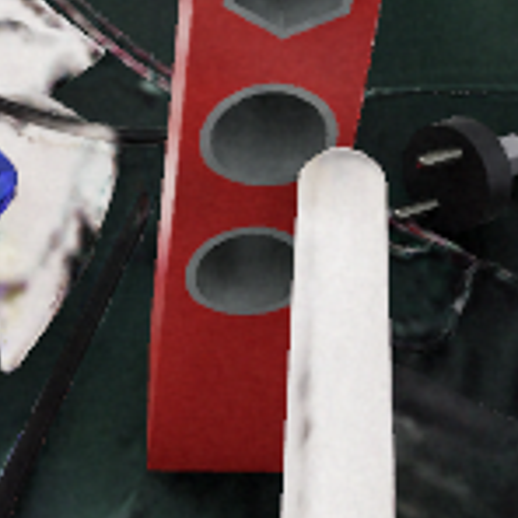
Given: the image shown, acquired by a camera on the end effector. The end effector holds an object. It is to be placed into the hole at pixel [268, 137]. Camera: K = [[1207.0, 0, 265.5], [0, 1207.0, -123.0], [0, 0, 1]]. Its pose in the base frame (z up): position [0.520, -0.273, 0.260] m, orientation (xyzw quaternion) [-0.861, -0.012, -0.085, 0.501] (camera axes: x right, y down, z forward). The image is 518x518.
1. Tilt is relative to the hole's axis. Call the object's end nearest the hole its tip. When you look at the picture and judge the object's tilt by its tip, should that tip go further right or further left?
The tip should go further left.

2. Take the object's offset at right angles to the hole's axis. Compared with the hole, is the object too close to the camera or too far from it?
Too far

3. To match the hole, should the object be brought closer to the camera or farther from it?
Closer

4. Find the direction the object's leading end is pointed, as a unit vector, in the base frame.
[0.11, 0.99, 0.04]

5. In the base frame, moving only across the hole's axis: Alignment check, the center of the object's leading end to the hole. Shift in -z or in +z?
+z

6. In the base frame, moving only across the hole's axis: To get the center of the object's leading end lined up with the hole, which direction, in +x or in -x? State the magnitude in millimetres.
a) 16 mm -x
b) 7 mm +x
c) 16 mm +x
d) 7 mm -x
a

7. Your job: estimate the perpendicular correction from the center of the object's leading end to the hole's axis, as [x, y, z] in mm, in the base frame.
[-15.7, 0.0, 6.7]

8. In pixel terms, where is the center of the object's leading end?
(341, 171)

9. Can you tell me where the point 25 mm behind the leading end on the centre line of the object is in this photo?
(341, 272)

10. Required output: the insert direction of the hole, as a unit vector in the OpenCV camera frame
[-0.06, -0.50, 0.86]

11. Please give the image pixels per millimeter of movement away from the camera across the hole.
3.9

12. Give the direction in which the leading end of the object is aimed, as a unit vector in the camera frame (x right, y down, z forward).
[0.05, -0.52, 0.85]

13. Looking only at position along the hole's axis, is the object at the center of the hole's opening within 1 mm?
Yes

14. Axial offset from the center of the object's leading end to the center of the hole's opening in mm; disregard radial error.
1 mm

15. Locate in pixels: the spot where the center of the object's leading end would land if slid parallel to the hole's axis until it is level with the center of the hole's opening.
(341, 169)

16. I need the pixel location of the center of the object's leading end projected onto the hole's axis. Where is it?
(268, 139)

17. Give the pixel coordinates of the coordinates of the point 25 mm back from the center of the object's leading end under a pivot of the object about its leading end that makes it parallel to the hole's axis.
(358, 270)
